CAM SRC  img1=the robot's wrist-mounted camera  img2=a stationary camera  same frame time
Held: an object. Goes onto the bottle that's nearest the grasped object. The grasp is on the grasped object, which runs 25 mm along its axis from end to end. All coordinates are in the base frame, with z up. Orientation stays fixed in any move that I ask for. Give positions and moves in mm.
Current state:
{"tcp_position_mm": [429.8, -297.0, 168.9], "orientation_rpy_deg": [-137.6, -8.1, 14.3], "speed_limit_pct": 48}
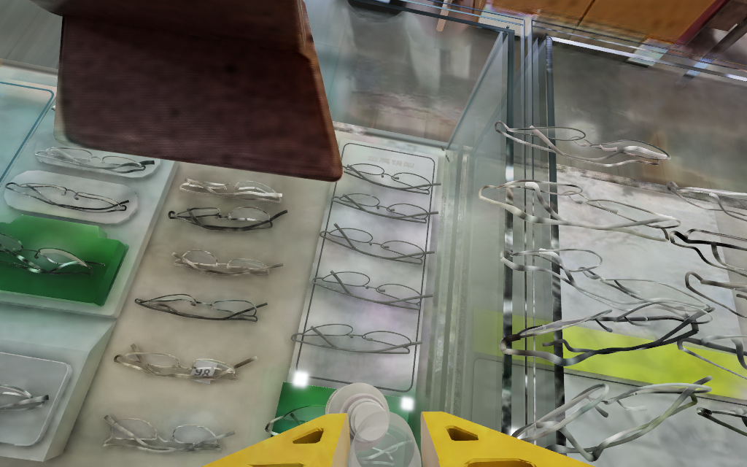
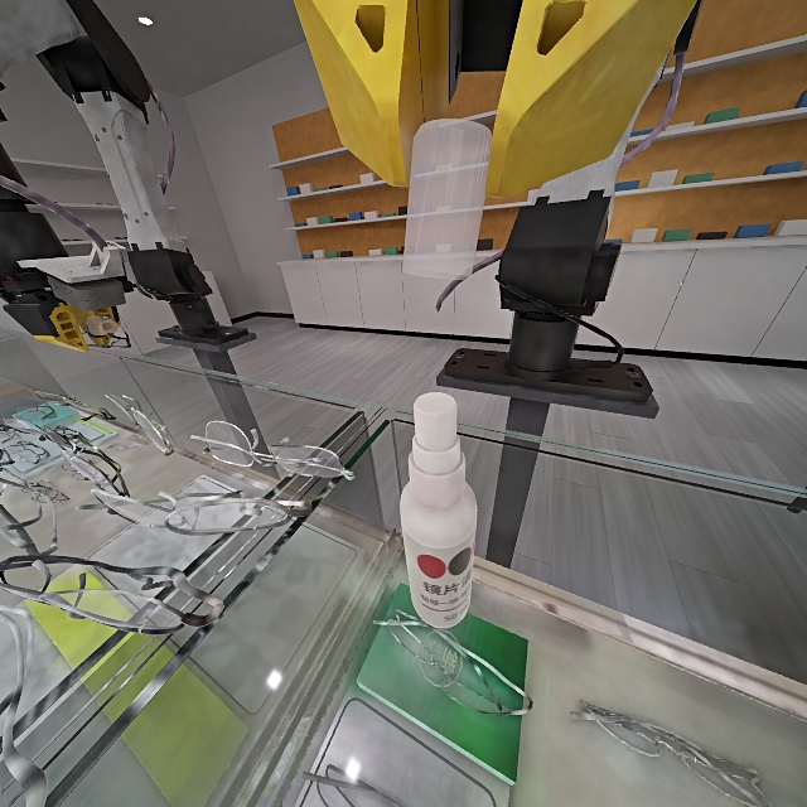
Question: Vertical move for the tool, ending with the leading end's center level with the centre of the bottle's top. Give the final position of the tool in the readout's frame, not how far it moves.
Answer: [429.8, -297.0, 135.5]
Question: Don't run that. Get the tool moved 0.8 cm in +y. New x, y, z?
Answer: [429.8, -289.0, 168.9]
